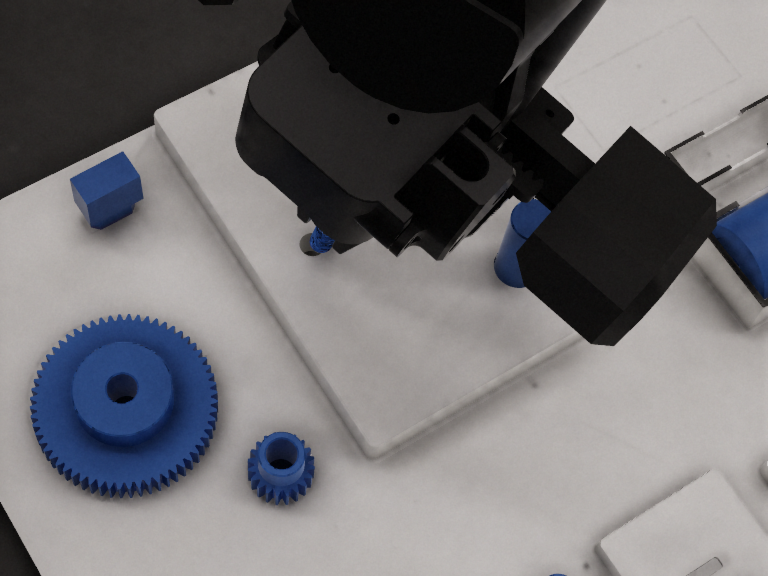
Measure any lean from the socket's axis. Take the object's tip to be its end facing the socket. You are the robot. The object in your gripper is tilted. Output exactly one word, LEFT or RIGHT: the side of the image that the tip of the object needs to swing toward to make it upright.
RIGHT

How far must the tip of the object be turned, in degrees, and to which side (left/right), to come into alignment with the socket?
9 degrees, right

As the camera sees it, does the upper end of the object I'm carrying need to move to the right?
No

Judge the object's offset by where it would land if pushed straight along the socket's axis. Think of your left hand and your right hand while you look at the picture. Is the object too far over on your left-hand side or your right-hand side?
It's too far over on the right-hand side.

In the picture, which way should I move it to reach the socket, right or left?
left
